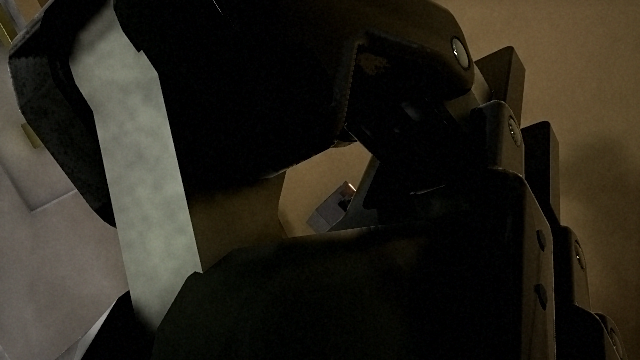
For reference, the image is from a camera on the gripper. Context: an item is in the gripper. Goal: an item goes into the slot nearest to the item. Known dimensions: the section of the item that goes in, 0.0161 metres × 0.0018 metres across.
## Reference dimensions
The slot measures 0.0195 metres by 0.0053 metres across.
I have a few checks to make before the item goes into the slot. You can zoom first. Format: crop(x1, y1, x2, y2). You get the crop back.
crop(300, 150, 400, 250)
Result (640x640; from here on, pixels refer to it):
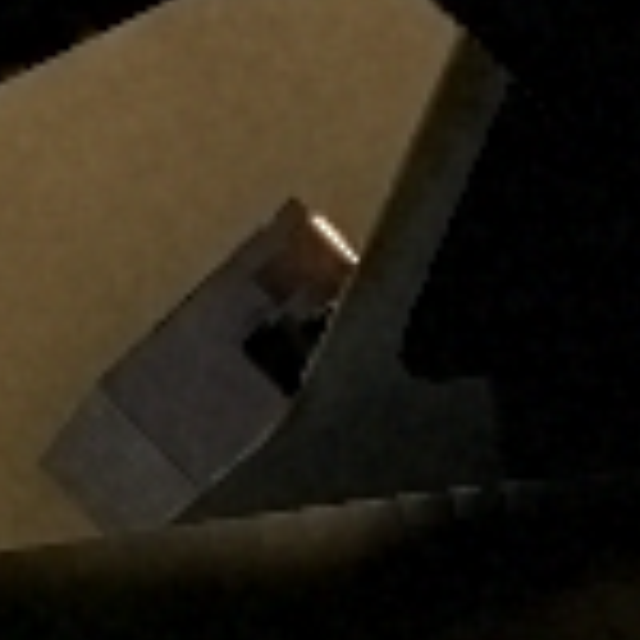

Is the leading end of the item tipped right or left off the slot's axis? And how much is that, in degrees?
Hard to tell from this view: somewhere between 23° left and 12° right. I'd look again from closer, or from another side.

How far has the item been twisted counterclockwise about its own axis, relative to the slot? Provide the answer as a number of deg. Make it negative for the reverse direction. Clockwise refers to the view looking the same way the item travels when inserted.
1

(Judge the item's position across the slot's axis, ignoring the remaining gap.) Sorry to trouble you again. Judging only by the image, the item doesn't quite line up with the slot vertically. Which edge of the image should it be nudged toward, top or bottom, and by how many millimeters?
Bottom, 5.5 mm

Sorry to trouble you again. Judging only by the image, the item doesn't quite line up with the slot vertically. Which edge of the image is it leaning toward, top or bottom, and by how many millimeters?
Top, 5.5 mm

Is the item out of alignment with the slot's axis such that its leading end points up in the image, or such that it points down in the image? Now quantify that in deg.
Can't tell exactly from this view: probably between 14° up and 21° down. A closer look or another angle would help.

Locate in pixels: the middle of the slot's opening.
x=340, y=408

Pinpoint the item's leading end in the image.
x=317, y=339

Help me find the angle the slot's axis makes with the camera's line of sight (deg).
13

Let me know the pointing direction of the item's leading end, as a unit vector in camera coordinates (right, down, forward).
[-0.12, 0.18, 0.98]

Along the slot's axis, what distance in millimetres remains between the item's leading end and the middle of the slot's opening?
Hard to tell from nearly end-on: about 0 to 14 mm. A look from the side would help.

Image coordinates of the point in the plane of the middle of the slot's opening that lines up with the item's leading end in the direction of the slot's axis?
x=313, y=342
